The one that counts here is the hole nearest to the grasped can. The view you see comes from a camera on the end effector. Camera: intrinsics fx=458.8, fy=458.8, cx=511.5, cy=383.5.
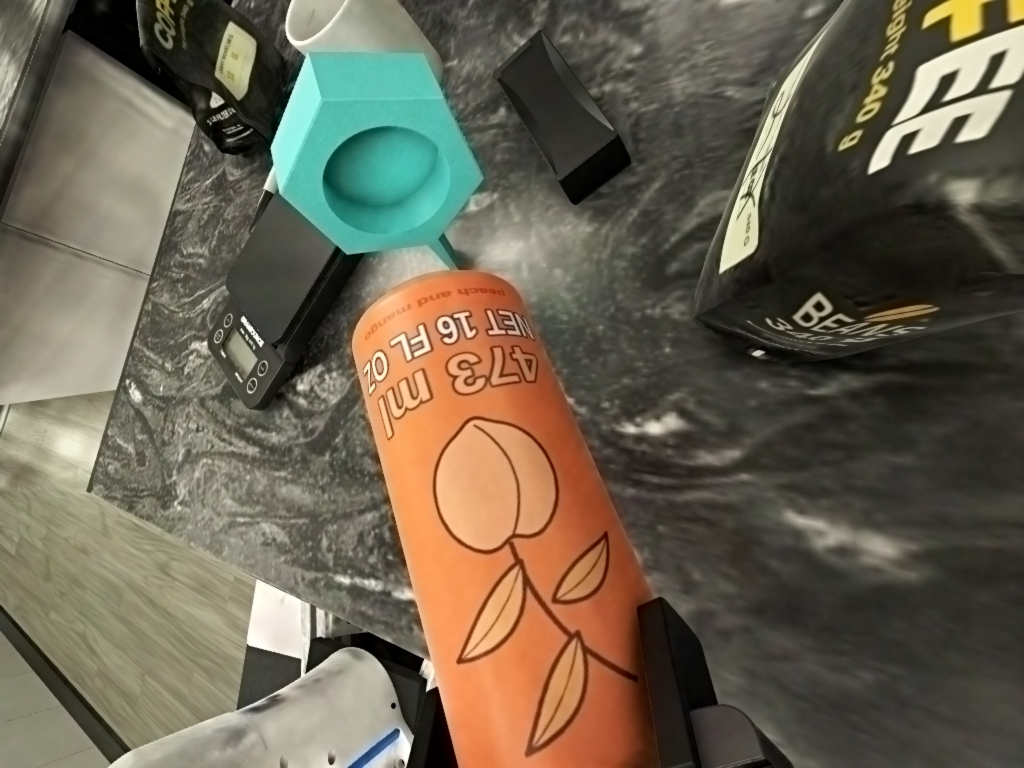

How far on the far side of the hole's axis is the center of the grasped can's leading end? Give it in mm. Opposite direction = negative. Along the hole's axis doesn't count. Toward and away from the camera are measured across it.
-26.9
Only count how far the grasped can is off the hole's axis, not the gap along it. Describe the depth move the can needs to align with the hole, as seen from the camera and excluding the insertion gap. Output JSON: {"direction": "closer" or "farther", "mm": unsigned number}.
{"direction": "farther", "mm": 26.9}
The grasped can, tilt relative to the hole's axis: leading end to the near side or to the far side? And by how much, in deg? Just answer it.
Near side, 2°
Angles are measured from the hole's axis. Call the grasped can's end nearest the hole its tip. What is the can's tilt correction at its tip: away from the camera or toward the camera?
The tip needs 2° away from the camera.
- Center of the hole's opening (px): (389, 186)
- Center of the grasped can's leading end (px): (434, 312)
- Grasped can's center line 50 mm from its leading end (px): (475, 428)
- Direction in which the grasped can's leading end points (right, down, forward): [-0.34, -0.86, 0.37]
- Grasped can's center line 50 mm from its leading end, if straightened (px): (474, 427)
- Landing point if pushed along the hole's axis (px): (375, 140)
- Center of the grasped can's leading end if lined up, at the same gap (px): (444, 346)
